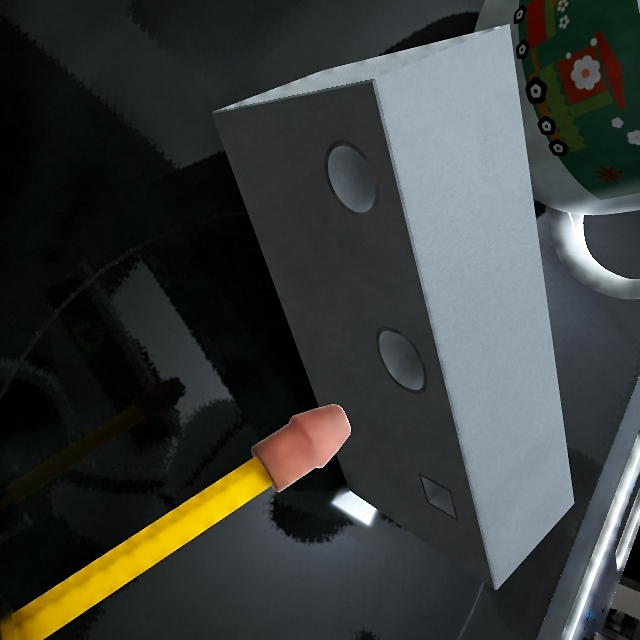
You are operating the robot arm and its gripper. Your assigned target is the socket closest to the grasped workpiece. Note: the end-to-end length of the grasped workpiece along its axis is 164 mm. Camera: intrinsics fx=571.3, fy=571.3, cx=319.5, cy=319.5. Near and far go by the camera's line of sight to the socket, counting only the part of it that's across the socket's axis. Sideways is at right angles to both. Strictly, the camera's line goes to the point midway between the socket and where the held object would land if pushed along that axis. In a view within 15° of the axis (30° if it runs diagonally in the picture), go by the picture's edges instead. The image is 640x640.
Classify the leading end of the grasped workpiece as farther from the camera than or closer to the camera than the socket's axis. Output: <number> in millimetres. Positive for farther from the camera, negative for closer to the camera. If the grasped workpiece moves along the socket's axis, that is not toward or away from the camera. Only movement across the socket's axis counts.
2.9
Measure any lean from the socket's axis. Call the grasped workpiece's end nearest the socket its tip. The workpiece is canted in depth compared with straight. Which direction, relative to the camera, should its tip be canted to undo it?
Away from the camera
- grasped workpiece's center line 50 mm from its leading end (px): (151, 545)
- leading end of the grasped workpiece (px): (344, 417)
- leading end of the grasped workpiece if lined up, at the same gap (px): (341, 404)
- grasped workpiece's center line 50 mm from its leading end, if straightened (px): (157, 558)
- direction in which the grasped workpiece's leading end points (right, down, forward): [0.82, -0.48, 0.32]
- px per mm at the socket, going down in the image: 4.1
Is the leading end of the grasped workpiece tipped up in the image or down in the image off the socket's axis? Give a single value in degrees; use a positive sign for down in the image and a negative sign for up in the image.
3
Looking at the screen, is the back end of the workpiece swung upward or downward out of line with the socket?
upward
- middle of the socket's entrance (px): (400, 360)
